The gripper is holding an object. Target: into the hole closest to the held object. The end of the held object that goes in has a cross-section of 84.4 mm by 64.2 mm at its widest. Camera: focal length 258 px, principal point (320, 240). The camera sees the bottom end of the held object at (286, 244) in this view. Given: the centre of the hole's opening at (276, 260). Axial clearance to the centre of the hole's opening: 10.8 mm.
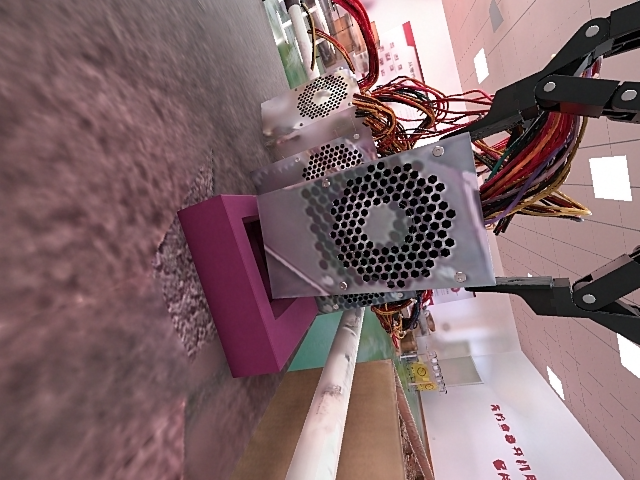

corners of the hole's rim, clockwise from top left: (241, 217), (276, 212), (302, 292), (275, 321)
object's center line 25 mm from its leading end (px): (310, 240)
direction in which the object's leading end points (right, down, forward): [-0.87, 0.15, 0.47]
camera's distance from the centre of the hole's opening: 23.4 cm
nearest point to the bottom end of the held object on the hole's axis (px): (286, 257)
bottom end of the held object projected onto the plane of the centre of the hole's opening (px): (276, 247)
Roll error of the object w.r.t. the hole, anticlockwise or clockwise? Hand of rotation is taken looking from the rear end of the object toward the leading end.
clockwise
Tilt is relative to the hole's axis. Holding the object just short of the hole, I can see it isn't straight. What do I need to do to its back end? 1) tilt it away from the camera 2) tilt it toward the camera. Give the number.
1
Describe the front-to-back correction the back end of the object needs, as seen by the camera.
Leaning away from the camera
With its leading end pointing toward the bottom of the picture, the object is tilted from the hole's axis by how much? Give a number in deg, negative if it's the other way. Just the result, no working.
-5
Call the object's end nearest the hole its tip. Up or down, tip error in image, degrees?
Up 5°
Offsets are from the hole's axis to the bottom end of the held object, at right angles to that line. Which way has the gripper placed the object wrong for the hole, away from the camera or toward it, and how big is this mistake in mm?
Away from the camera, 7.9 mm.
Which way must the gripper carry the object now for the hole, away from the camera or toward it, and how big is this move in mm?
Toward the camera, 7.9 mm.
